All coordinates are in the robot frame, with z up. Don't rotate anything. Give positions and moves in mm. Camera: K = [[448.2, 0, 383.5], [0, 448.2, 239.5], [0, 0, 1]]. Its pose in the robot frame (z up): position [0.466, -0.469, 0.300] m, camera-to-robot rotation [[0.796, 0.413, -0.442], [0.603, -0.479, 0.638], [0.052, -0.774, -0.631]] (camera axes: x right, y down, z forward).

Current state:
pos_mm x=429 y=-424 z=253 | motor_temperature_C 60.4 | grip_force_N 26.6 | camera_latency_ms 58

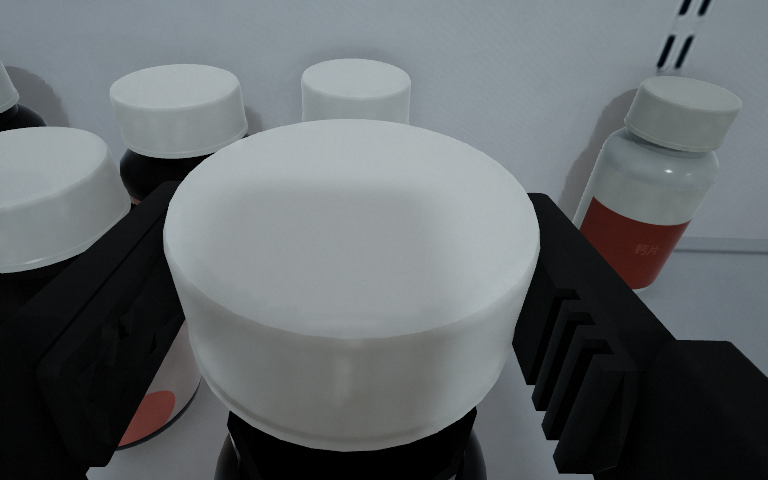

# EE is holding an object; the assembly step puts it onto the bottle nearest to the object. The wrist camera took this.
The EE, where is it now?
x=429 y=-424 z=253
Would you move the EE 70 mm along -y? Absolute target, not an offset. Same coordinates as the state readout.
x=429 y=-494 z=253
